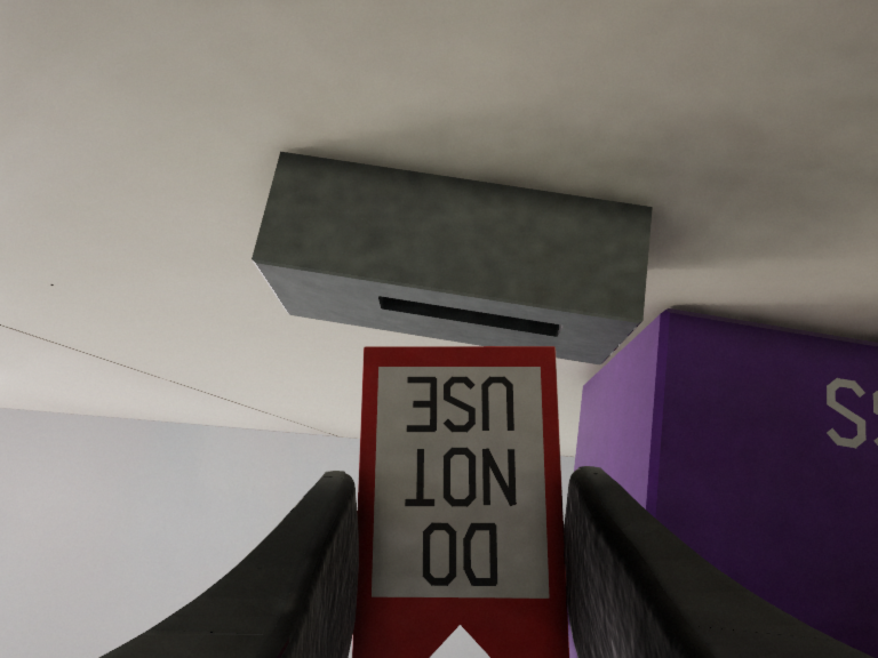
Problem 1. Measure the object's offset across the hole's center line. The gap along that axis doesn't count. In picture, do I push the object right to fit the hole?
Yes

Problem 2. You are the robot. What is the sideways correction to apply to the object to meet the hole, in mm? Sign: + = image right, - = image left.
+1.0 mm

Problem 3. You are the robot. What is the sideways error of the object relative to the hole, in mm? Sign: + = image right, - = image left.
-1.0 mm

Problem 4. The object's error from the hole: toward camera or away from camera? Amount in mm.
Toward camera, 14.4 mm.

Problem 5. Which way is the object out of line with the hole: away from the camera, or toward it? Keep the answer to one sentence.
It is out of line toward the camera.

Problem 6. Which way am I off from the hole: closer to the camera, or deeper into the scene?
Closer to the camera.

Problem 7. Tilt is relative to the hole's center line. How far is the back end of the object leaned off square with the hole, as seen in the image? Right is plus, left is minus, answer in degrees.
9°

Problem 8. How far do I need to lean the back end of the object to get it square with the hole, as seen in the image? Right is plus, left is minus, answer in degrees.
-9°

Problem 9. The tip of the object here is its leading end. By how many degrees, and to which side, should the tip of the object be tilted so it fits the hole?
9° to the right
